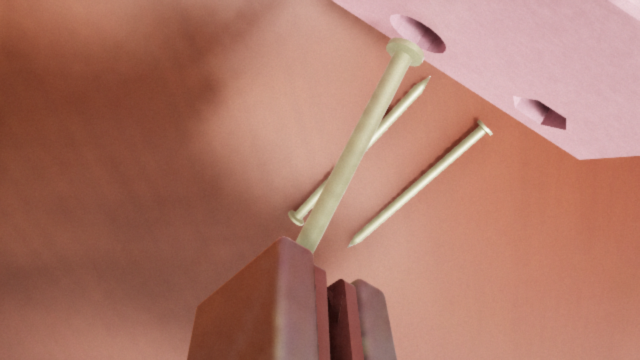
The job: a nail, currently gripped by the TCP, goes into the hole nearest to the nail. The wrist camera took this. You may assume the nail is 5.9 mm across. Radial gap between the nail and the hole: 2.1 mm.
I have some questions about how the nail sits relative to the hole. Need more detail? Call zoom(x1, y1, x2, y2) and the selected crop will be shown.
zoom(230, 0, 510, 280)
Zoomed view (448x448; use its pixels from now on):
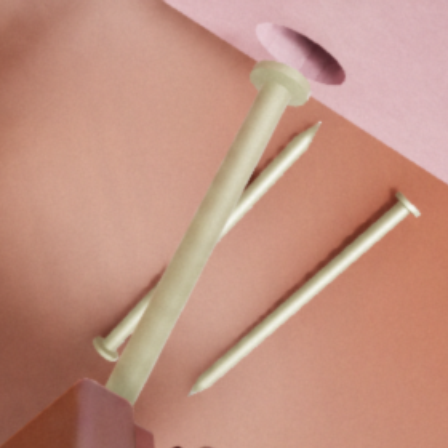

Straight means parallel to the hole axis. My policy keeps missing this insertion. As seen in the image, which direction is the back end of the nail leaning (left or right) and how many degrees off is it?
Right, 4 degrees

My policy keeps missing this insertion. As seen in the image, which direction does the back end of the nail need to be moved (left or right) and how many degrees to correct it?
Left, 4 degrees

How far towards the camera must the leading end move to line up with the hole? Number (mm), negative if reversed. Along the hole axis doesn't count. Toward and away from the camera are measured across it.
-1.9

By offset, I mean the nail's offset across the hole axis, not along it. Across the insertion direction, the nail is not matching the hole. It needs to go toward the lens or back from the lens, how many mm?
Back from the lens, 1.9 mm.

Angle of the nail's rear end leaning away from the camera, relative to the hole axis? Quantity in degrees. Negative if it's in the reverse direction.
-10
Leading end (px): (282, 79)
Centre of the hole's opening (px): (300, 55)
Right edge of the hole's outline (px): (344, 82)
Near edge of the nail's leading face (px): (290, 66)
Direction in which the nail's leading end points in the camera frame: [0.46, -0.87, 0.20]
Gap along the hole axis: 3.6 mm
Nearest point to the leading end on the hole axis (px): (280, 85)
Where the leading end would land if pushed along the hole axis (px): (302, 48)
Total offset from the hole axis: 1.9 mm
